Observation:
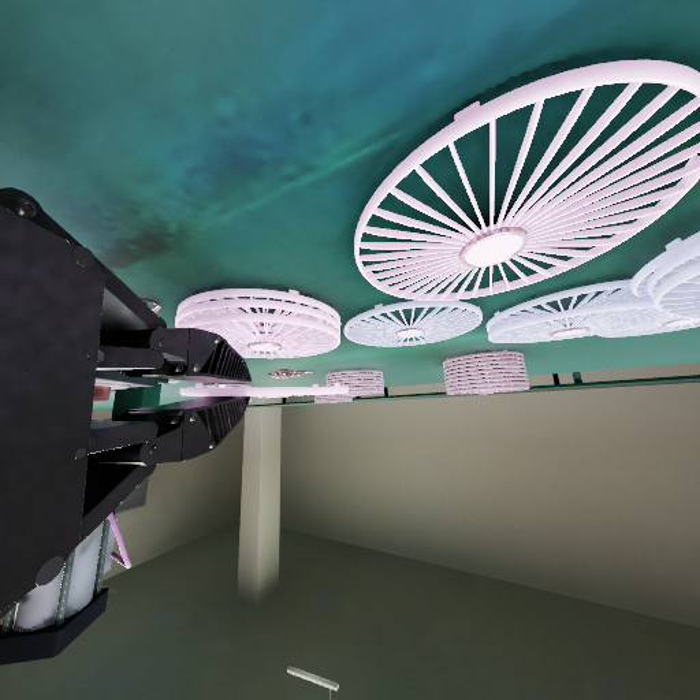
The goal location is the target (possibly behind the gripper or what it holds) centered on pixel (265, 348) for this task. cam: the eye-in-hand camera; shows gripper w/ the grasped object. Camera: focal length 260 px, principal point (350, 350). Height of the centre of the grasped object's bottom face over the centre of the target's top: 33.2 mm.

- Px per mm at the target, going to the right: 1.1
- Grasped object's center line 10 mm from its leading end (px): (271, 394)
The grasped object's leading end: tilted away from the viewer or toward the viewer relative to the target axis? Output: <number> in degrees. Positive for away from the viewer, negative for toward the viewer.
-5
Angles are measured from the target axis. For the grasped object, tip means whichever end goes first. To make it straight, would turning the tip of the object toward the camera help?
No
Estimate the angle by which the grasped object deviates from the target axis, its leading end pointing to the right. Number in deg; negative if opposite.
1
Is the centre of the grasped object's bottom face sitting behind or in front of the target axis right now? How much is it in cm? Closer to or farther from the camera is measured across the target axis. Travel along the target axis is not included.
Can't tell exactly from this view: probably between 0.40 cm in front and 1.90 cm behind. A closer look or another angle would help.
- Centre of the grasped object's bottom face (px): (272, 383)
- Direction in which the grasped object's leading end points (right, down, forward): [-0.01, -0.99, 0.14]
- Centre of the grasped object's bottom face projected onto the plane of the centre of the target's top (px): (272, 348)
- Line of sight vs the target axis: 77 deg
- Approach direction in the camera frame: [-0.04, -0.97, 0.22]
